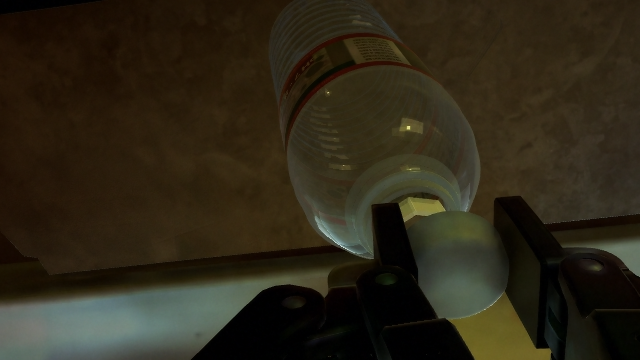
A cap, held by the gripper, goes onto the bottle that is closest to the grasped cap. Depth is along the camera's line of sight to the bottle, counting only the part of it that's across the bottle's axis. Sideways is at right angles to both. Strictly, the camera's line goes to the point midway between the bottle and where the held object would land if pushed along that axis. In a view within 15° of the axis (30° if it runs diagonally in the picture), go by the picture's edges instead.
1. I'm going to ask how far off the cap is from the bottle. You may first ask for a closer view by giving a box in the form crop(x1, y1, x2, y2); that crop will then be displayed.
crop(340, 170, 520, 350)
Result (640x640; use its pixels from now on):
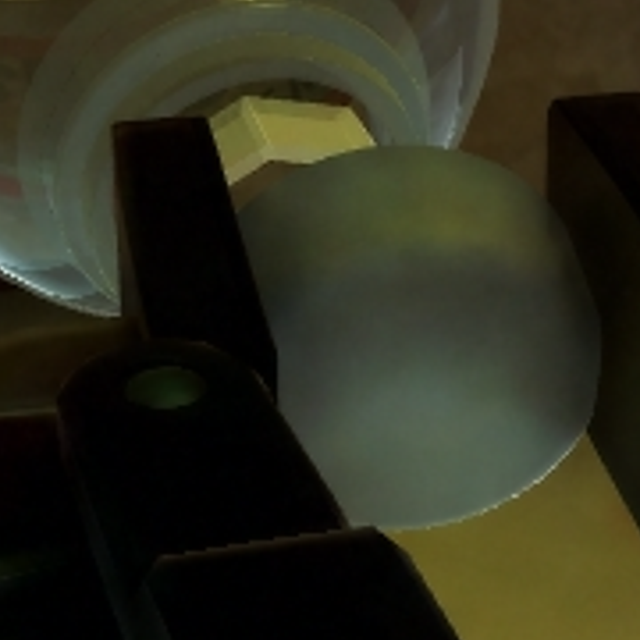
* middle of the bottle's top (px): [287, 265]
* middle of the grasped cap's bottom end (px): [383, 300]
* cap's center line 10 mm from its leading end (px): [409, 388]
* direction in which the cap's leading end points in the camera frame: [-0.01, -0.52, 0.85]
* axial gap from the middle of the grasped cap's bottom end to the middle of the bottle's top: 10 mm
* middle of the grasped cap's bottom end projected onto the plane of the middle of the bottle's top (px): [343, 222]
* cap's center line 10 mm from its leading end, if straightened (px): [426, 382]
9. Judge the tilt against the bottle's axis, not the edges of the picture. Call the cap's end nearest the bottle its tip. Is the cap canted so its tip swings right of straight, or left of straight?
Right
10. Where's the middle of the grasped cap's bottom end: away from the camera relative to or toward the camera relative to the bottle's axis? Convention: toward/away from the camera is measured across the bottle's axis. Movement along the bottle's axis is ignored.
toward
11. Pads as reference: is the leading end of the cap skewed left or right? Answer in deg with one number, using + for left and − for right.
-1
